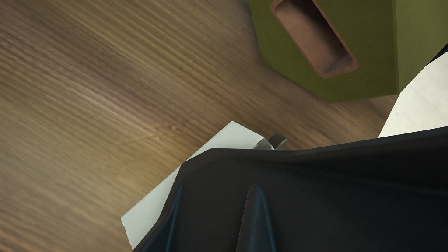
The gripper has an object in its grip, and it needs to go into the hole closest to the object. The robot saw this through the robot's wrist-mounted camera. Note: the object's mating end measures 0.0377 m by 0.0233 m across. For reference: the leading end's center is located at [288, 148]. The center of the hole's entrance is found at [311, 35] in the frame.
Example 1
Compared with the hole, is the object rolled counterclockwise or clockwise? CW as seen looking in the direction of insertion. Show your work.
Across its leading end, its midline runs from [281, 134] to [295, 161]
Matched to the hole, that would run from [276, 133] to [300, 163]
So it's rolled about 22° clockwise
Answer: Clockwise
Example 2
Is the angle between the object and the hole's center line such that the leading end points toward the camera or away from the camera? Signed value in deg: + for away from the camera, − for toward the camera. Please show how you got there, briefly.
If it were straight, the object would be seen about 71° from end-on
It's seen about 72° from end-on
Its tail end leans 72 - 71 = 1° away from the camera, so its leading end points toward the camera
Answer: -1
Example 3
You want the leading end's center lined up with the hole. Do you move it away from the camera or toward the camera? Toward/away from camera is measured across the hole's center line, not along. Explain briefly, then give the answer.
Leading end at [288, 148], hole at [311, 35]
Gap along the axis ≈ 49.4 mm
Pushed straight in, it lands at [374, 64]
Its miss has a component of 23.3 px toward the camera
Scale that way ≈ 1.64 px/mm
Offset = 23.3 / 1.64 = 14.2 mm
Answer: Away
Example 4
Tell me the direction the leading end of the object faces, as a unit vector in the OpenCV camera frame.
[0.74, -0.65, 0.20]
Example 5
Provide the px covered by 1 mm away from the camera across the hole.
1.5
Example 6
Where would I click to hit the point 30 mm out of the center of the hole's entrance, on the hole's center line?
[264, 75]
